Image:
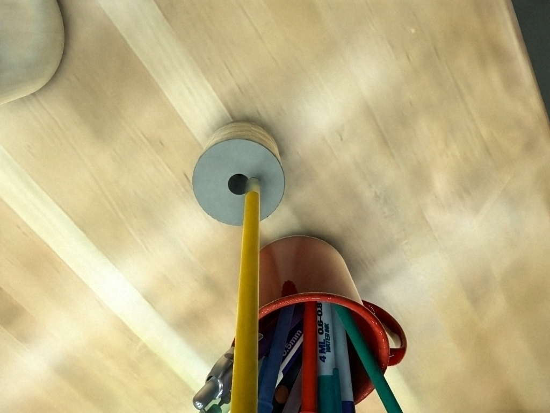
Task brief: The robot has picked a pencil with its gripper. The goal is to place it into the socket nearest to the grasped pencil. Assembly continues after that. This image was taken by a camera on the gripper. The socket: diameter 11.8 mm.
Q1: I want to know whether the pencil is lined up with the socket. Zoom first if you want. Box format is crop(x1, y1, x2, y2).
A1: crop(210, 130, 310, 230)
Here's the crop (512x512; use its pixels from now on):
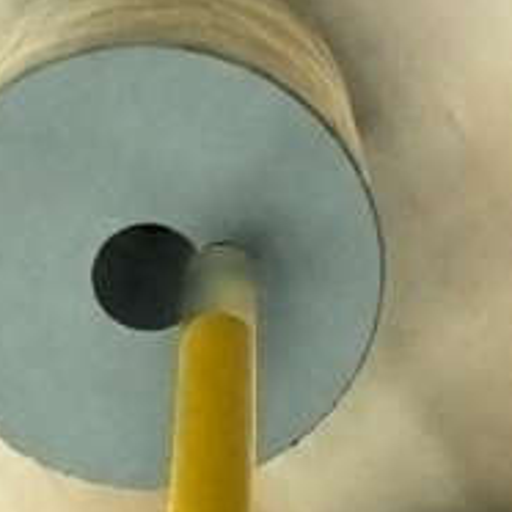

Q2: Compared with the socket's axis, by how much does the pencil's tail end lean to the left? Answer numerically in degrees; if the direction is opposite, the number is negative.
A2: 1

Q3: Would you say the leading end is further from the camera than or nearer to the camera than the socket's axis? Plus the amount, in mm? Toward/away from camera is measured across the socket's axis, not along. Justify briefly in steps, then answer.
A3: Leading end at [221, 265], socket at [148, 278]
Gap along the axis ≈ 3.3 mm
Pushed straight in, it lands at [221, 254]
Its miss has a component of 26.8 px nearer to the camera
Scale that way ≈ 9.19 px/mm
Offset = 26.8 / 9.19 = 2.9 mm
=> Nearer, 2.9 mm

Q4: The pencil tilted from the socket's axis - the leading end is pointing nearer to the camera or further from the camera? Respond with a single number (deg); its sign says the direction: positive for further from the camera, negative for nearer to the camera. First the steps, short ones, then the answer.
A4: If it were straight, the pencil would be seen about 19° from end-on
It's seen about 30° from end-on
Its tail end leans 30 - 19 = 11° further from the camera, so its leading end points nearer to the camera
=> -11

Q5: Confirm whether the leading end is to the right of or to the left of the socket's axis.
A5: Right

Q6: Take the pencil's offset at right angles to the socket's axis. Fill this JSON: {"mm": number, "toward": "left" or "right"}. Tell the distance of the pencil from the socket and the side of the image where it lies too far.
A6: {"mm": 7.4, "toward": "right"}

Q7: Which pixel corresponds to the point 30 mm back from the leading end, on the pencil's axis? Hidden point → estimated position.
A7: [214, 435]

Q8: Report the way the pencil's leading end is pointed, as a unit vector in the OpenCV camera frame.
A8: [-0.03, -0.56, 0.83]

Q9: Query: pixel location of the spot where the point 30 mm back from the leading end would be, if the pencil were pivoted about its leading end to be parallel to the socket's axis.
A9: [222, 374]
